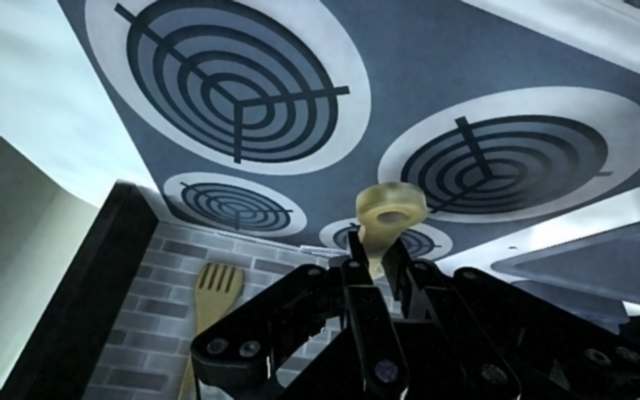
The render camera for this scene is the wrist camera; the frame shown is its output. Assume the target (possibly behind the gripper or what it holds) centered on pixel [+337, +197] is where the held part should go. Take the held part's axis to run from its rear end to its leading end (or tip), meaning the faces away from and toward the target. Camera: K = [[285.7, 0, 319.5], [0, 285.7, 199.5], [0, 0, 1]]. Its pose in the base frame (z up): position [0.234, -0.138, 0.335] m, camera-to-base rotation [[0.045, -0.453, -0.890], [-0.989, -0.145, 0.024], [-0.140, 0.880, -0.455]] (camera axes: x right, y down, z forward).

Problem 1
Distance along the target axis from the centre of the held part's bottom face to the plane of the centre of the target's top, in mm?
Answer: 29.9 mm

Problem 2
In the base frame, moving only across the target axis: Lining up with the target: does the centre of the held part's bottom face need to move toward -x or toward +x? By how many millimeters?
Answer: +x, 4.9 mm

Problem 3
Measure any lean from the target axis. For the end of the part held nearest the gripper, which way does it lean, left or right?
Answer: right

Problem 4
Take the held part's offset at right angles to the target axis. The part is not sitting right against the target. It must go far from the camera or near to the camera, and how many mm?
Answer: Near to the camera, by 7.7 mm.

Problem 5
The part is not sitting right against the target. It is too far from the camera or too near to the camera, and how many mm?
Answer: Too far from the camera, by 7.7 mm.

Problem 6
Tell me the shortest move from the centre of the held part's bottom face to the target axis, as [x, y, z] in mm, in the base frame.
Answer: [4.9, 25.3, 0.0]

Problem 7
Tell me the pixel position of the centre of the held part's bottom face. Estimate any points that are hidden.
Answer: (370, 246)

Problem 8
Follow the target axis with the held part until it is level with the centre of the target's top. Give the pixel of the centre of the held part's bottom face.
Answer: (372, 205)

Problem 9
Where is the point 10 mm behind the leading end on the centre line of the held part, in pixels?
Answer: (371, 262)

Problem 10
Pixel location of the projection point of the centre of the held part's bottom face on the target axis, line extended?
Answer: (332, 238)

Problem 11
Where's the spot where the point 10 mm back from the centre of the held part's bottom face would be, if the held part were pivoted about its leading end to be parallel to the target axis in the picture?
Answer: (369, 261)
